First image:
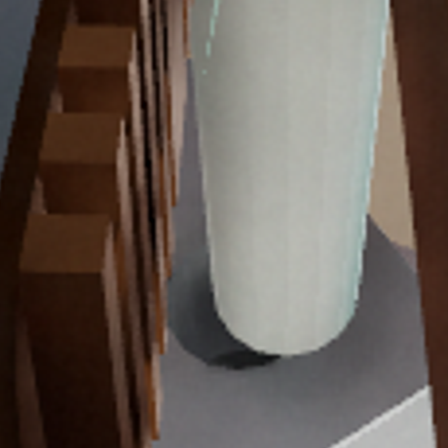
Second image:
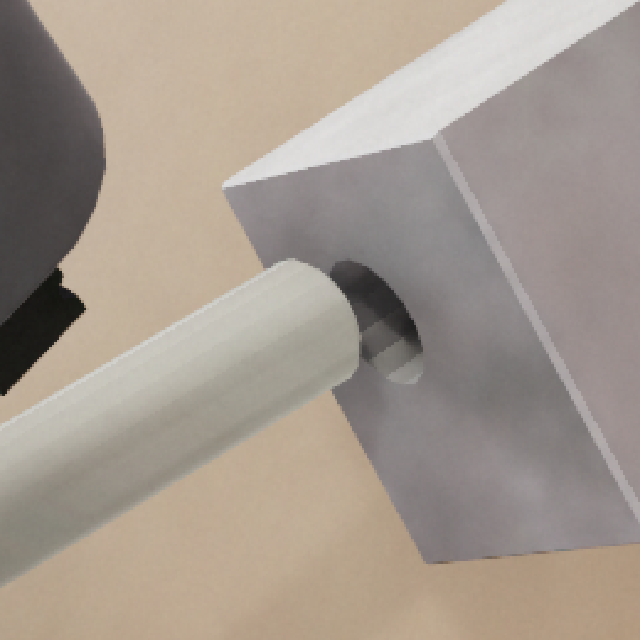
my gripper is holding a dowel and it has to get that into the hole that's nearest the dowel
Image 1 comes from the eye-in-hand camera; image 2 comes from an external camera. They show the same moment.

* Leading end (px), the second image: [324, 313]
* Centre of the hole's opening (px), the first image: [238, 302]
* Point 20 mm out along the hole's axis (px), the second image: [183, 451]
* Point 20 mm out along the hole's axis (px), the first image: [230, 169]
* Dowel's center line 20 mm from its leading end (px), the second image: [128, 430]
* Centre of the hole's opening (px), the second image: [376, 322]
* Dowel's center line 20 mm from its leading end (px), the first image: [286, 172]
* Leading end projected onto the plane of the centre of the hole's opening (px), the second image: [345, 300]
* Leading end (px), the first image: [285, 294]
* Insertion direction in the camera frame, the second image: [0.74, -0.48, 0.48]

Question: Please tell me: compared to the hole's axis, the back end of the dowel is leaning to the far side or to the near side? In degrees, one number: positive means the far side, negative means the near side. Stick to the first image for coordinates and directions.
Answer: -3.1

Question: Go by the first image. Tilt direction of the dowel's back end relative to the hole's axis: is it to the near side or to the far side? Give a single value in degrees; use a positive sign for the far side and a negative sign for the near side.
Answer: -3.1

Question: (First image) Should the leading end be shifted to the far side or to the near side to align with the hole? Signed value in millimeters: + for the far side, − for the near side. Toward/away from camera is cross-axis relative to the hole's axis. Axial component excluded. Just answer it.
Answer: 0.6

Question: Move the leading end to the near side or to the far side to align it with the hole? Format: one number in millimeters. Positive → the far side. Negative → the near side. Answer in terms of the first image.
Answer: 0.6
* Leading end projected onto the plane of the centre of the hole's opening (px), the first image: [285, 307]

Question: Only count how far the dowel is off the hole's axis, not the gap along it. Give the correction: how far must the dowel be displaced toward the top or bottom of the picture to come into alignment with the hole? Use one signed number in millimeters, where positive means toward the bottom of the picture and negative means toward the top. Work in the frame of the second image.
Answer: +2.8 mm

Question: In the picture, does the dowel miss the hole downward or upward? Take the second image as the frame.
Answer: It misses upward in the picture.
